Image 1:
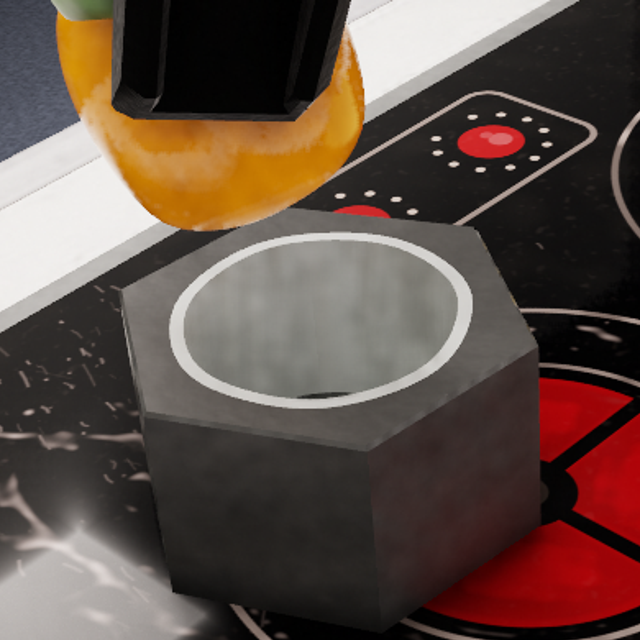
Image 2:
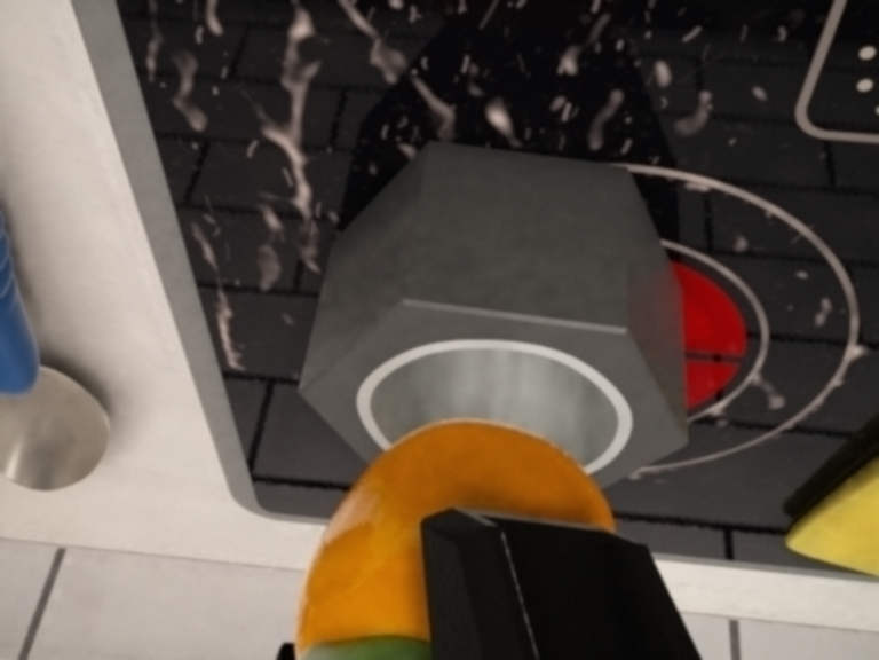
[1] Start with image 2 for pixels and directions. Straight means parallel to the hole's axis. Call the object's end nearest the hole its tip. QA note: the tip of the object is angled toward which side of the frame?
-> Right

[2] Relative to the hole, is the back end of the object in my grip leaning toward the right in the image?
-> No

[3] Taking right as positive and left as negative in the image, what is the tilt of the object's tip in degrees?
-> 11°

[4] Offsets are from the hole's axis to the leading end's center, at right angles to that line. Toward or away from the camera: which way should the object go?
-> Away from the camera

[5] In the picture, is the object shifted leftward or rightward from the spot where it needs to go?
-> It's shifted rightward.

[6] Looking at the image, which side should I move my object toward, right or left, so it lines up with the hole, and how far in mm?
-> Left, 2 mm

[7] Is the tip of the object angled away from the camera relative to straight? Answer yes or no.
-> yes

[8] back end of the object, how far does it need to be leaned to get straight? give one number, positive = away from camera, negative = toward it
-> +11°
